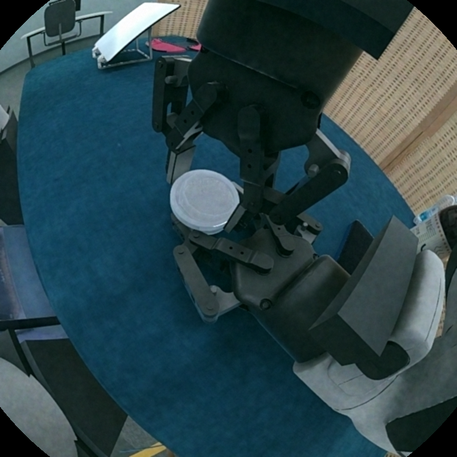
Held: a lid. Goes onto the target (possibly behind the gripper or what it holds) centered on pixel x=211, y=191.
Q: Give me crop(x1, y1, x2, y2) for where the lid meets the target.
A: crop(100, 130, 240, 270)
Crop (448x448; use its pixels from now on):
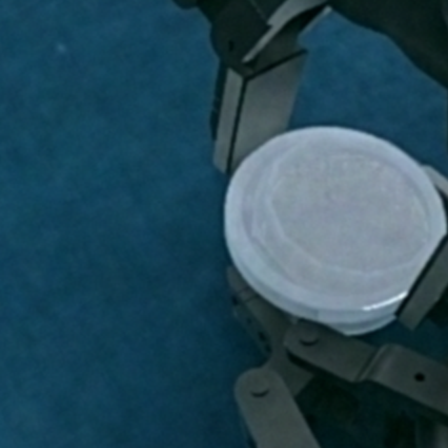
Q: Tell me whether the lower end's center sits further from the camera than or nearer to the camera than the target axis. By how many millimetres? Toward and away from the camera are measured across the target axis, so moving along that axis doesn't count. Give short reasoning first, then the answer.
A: Lower end at [334, 224], target at [356, 198]
Gap along the axis ≈ 3.8 mm
Pushed straight on, it lands at [332, 231]
Its miss has a component of 39.2 px nearer to the camera
Scale that way ≈ 2.77 px/mm
Offset = 39.2 / 2.77 = 14.2 mm
Final answer: Nearer, 14.2 mm
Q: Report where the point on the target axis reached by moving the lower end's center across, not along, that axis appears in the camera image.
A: [358, 190]
